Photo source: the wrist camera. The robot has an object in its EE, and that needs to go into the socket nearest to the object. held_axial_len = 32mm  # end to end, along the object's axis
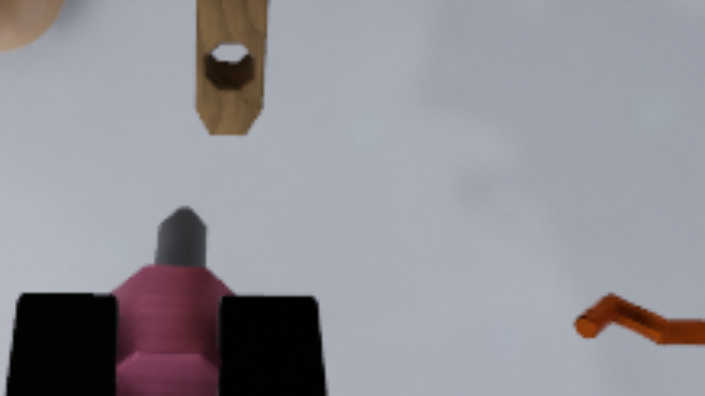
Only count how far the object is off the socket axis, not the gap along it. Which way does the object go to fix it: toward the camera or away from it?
Toward the camera, 2.7 mm.
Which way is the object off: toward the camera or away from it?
Away from the camera, 2.7 mm.
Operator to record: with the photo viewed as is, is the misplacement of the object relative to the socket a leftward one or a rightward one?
Leftward
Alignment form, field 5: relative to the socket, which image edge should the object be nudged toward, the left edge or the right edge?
Right edge
